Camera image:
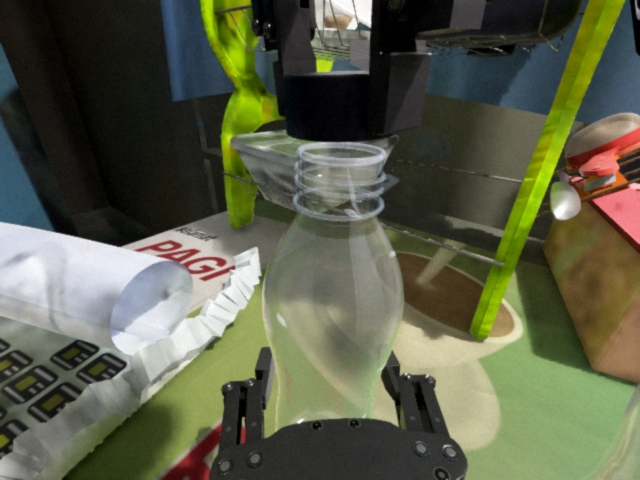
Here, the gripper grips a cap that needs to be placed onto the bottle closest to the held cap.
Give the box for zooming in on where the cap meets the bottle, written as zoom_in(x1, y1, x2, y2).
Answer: zoom_in(240, 60, 400, 220)
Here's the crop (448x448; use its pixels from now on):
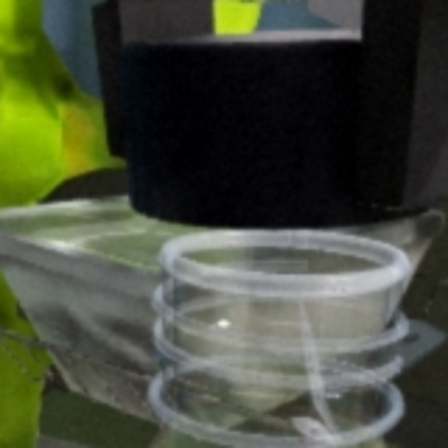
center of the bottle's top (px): (283, 248)
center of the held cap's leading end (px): (286, 196)
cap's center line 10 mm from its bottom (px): (286, 110)
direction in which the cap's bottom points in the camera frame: [0.03, 0.86, 0.51]
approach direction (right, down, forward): [-0.02, 0.89, 0.46]

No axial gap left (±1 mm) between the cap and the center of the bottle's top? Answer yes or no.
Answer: no
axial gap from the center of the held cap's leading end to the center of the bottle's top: 7 mm
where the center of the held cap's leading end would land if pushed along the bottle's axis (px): (283, 249)

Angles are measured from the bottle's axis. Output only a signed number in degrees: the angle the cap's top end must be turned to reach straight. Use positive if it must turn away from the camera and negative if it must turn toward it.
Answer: 3.1

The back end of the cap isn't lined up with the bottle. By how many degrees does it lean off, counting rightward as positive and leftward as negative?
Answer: -2.8°
